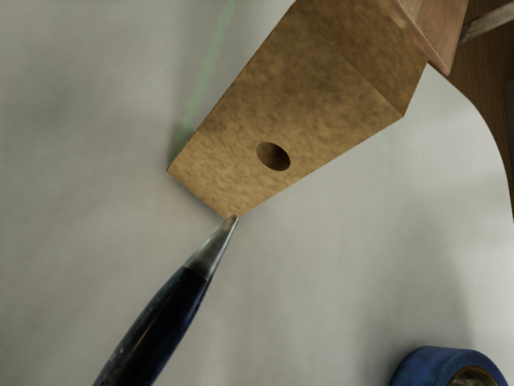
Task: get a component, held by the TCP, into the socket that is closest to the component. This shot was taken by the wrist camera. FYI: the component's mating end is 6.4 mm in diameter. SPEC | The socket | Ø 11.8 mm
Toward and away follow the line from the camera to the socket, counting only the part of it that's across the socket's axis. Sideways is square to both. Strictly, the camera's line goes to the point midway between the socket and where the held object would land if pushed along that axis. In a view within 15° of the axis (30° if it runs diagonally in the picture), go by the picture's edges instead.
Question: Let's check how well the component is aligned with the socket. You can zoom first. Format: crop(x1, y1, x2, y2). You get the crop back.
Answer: crop(120, 80, 370, 330)
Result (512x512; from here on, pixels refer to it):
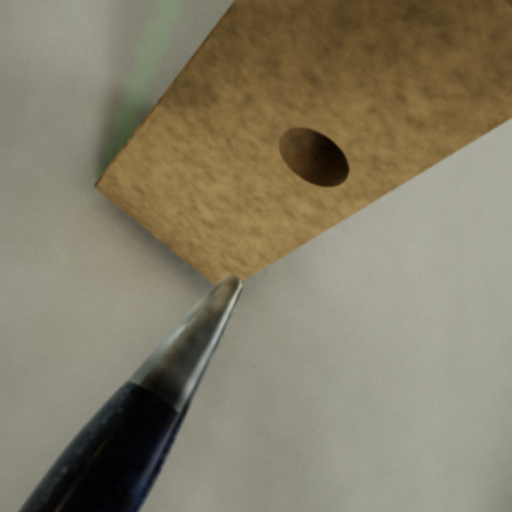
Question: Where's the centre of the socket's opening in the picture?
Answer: [313, 158]
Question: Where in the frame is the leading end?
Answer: [235, 279]
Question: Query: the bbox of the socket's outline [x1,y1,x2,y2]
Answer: [279, 127, 348, 186]
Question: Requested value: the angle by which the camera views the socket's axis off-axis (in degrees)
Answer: 52
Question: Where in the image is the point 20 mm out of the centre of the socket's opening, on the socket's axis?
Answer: [249, 253]
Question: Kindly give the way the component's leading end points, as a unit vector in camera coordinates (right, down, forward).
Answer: [0.49, -0.75, 0.44]
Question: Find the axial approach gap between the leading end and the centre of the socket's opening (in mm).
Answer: 25.8
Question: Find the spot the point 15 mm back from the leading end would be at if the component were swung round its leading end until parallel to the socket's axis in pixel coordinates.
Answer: [173, 371]
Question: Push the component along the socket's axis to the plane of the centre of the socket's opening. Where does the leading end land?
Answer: [321, 150]
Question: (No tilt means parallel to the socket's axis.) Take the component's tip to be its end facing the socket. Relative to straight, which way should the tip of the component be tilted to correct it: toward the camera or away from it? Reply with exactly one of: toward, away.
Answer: away
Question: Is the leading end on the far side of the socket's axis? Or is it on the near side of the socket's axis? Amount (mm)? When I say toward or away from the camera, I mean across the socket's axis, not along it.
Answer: 2.5 mm to the near side
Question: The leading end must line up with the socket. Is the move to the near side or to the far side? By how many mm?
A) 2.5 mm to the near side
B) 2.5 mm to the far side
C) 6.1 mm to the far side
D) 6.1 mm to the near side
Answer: B
